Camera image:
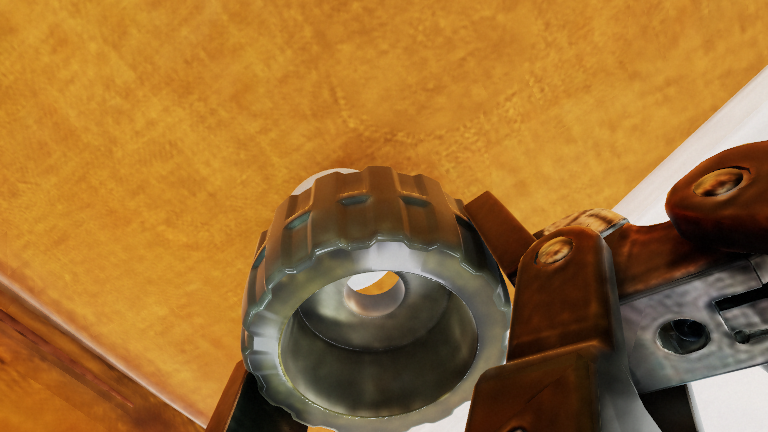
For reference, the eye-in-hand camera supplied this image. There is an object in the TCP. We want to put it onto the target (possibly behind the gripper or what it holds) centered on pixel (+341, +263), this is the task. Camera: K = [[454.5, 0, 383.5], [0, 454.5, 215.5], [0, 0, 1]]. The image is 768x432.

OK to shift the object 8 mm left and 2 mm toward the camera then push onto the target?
Yes. It's already straight, so go ahead.
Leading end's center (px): (372, 270)
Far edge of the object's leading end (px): (372, 353)
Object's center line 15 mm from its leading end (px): (375, 306)
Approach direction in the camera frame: [-0.07, -0.46, 0.89]
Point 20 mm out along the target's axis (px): (340, 312)
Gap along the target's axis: 1 mm
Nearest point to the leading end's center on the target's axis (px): (341, 265)
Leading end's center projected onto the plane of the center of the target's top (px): (371, 268)
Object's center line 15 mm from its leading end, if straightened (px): (374, 305)
